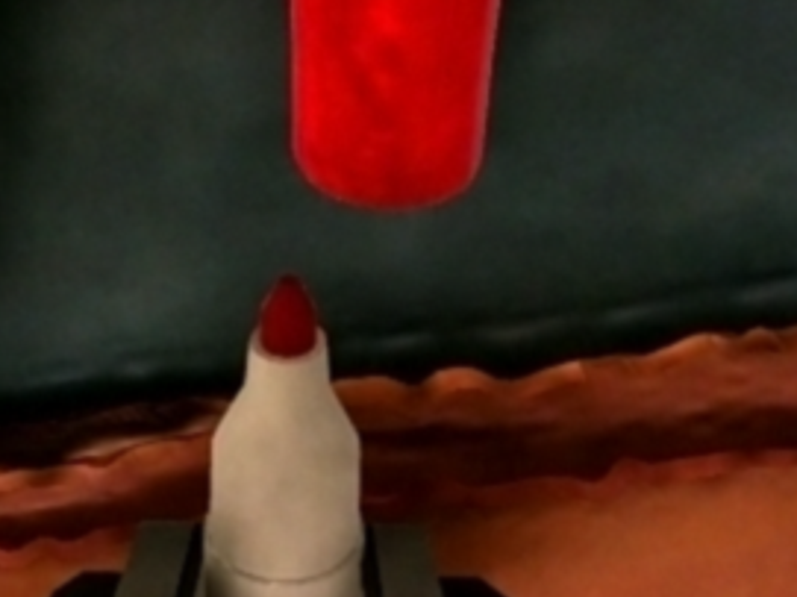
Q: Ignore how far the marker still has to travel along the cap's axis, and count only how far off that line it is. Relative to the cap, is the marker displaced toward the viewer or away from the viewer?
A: Toward the viewer
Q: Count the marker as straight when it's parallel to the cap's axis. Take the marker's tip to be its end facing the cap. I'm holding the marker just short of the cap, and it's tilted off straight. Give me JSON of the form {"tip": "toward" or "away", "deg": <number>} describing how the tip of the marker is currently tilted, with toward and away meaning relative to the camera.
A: {"tip": "away", "deg": 7}
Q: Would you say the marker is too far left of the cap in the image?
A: Yes
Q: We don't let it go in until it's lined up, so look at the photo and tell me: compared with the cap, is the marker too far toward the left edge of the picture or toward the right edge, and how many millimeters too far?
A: Toward the left edge, 7.5 mm
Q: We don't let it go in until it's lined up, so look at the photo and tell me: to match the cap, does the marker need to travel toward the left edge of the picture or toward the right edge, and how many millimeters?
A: Toward the right edge, 7.5 mm
